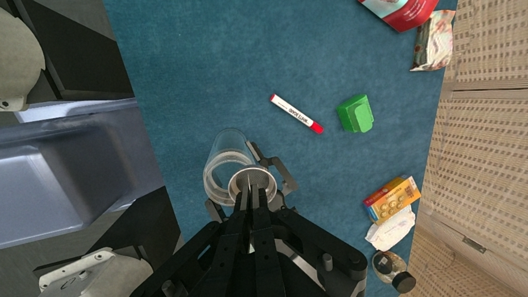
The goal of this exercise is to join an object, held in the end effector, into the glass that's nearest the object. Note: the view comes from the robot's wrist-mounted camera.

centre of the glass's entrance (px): [231, 184]
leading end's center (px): [252, 181]
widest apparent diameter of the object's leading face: 38 px
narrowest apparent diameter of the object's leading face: 32 px
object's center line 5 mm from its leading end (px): [252, 183]
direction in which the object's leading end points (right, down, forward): [-0.07, -0.38, 0.92]
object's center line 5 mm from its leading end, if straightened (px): [253, 183]
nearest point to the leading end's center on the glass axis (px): [231, 189]
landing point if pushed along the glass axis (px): [251, 176]
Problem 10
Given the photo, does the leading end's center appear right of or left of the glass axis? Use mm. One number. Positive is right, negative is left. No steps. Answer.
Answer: +24.5
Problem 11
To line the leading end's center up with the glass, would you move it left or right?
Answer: left
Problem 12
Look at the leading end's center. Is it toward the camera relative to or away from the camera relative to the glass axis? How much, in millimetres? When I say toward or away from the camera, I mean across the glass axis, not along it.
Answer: 5.7 mm toward
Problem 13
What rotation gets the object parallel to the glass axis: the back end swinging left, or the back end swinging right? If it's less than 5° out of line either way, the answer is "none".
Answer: right
